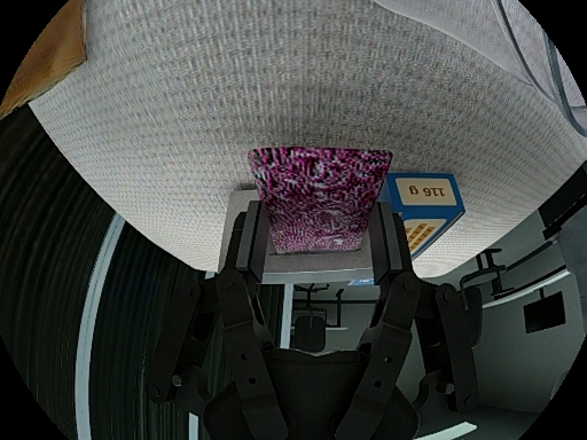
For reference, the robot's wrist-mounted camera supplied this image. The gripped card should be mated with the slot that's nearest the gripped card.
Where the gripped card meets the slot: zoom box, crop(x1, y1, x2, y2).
crop(240, 120, 400, 280)
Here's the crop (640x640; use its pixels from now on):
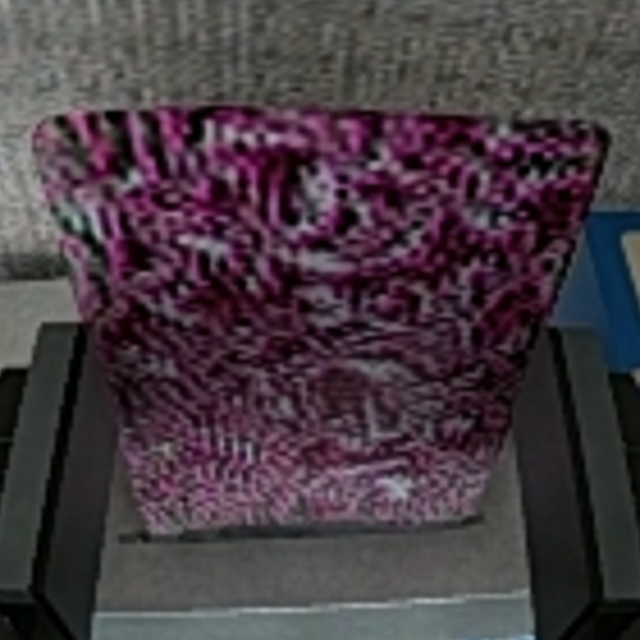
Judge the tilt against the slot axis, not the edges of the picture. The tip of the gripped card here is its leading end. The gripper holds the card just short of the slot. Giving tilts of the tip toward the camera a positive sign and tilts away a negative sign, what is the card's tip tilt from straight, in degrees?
+3°
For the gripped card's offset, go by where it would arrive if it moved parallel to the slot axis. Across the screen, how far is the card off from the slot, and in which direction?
1.8 mm to the right
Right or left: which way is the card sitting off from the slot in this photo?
right
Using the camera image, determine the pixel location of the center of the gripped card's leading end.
(312, 524)
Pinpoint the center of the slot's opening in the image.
(302, 528)
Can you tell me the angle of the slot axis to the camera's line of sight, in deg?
22
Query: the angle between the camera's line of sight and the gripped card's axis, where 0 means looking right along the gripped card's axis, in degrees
25
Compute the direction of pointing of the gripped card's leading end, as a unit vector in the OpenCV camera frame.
[0.08, 0.55, 0.83]
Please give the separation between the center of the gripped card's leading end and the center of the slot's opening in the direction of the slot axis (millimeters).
2.0
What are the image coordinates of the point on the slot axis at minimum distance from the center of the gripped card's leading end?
(302, 524)
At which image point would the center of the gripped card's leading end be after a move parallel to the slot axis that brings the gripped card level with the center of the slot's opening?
(312, 529)
